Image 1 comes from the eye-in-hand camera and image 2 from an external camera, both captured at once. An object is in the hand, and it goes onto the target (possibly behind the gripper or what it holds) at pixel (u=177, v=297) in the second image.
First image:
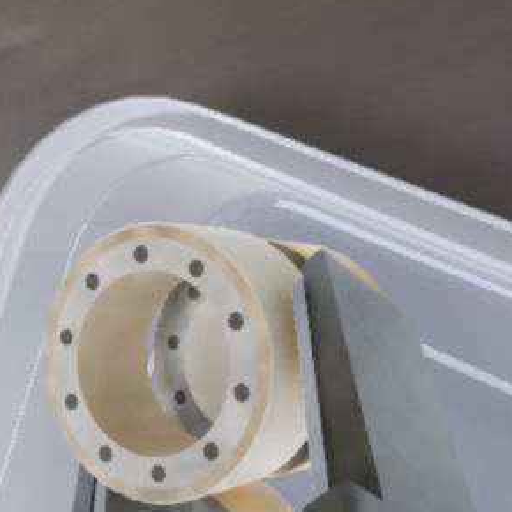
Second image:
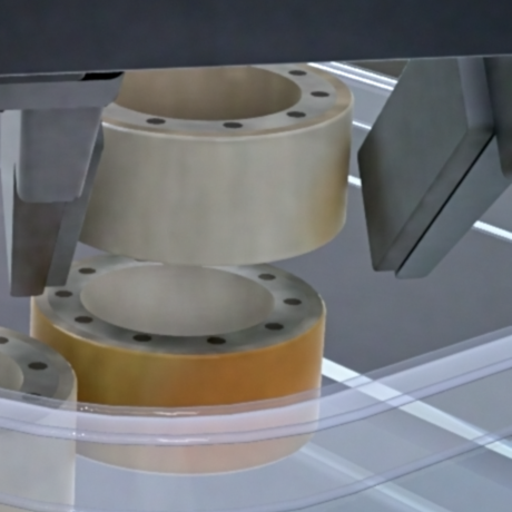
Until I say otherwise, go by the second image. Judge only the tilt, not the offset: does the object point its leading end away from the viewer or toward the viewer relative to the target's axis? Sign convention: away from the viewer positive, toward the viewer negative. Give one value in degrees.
1
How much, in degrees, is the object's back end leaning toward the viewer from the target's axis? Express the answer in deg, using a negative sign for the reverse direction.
1
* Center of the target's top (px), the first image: (248, 358)
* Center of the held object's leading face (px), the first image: (215, 356)
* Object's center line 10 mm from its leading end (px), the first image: (180, 360)
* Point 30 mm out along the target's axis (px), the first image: (141, 365)
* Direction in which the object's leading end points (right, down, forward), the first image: [0.50, -0.02, 0.87]
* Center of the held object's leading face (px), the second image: (194, 212)
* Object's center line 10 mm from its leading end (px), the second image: (197, 143)
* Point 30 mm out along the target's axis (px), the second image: (186, 91)
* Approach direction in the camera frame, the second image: [0.00, 0.94, 0.34]
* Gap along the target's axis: 12.8 mm
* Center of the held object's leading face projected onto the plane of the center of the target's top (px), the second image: (190, 298)
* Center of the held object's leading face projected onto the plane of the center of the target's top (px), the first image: (257, 354)
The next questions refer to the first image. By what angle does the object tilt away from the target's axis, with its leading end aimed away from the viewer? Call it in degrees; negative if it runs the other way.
1
